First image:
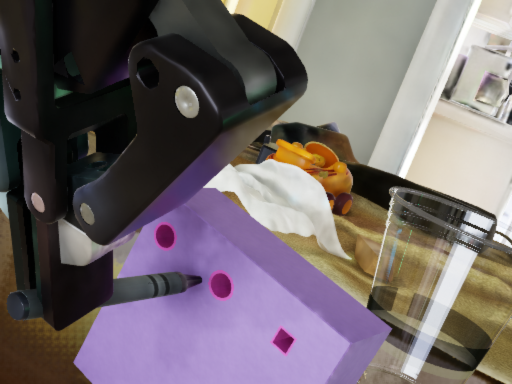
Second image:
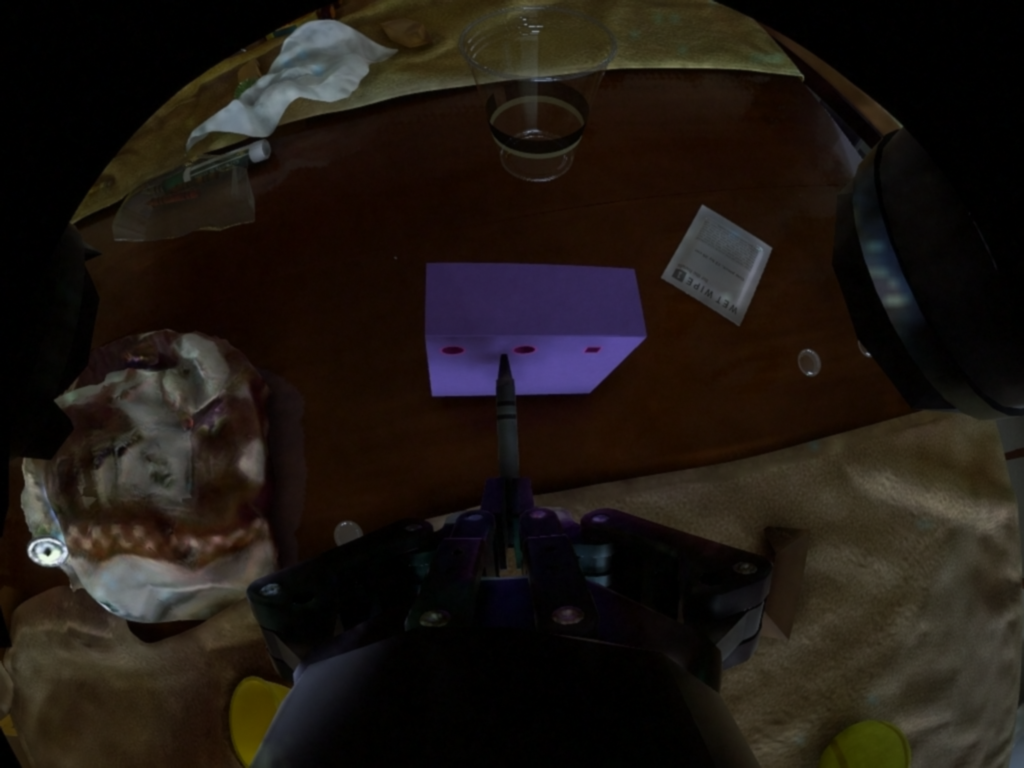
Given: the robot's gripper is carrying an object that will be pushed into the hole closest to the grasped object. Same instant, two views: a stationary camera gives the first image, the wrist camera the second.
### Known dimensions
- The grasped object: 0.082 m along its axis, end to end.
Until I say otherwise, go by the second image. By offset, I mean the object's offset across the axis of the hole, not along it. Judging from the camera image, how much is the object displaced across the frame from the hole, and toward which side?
8.9 mm toward the left
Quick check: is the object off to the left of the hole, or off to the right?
It's off to the left.
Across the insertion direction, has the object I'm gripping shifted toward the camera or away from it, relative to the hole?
It has shifted away from the camera.
